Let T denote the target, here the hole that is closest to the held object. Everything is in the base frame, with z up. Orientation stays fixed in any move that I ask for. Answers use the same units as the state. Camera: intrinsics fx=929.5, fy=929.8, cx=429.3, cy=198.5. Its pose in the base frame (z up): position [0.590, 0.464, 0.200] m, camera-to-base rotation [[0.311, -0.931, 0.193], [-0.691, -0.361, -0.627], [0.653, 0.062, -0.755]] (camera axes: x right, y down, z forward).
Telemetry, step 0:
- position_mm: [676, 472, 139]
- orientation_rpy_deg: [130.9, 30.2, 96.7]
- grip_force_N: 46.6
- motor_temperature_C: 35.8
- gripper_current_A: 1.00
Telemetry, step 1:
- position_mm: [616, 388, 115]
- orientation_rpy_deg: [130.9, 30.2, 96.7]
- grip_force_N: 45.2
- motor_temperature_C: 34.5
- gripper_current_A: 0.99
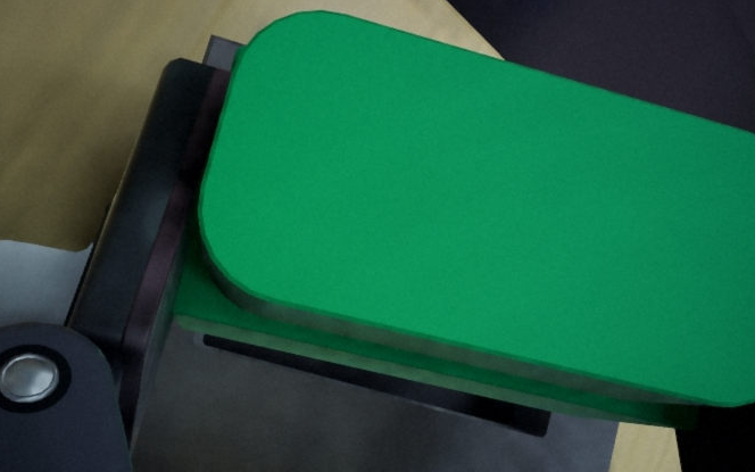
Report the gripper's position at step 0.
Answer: [676, 472, 139]

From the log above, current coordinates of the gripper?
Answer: [616, 388, 115]

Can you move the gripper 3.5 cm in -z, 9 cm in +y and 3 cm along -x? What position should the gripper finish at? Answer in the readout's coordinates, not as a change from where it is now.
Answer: [586, 478, 80]

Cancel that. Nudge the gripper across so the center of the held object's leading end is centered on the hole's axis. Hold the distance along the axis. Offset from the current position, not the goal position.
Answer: [-3, -2, 1]
